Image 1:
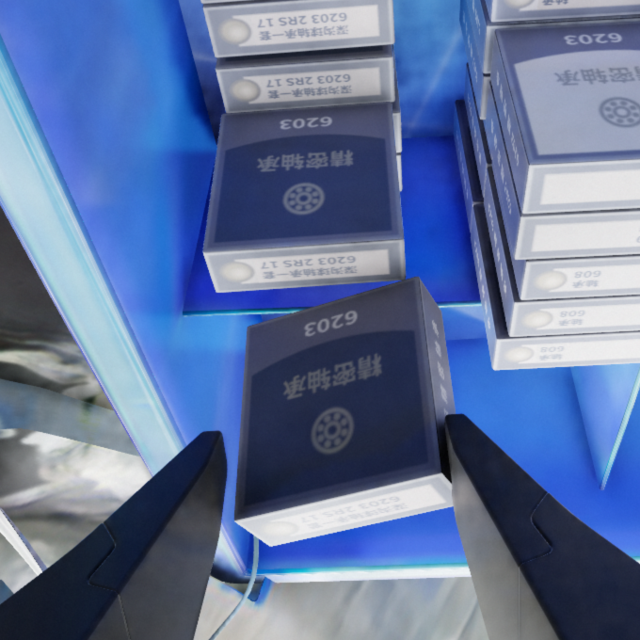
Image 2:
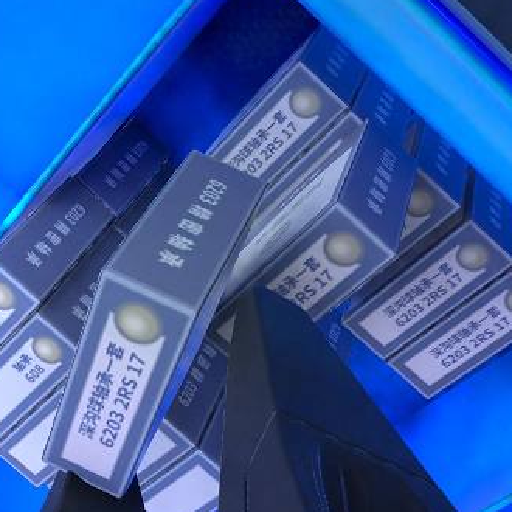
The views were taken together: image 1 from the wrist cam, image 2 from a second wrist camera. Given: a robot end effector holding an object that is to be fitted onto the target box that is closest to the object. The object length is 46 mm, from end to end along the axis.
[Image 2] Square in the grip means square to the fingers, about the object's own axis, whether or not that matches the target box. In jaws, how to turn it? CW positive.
+20°
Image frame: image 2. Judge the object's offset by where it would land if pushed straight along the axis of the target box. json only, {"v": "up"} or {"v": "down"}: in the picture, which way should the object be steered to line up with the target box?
{"v": "up"}
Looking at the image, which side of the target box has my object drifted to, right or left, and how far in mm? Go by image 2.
Left, 2.0 mm
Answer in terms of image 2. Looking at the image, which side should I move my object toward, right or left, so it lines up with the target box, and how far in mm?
Right, 2.0 mm
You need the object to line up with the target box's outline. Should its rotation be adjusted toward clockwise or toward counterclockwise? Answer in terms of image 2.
It should be adjusted toward clockwise.
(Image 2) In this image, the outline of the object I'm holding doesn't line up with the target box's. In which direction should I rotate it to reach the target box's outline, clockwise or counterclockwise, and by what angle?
Clockwise, 20°.
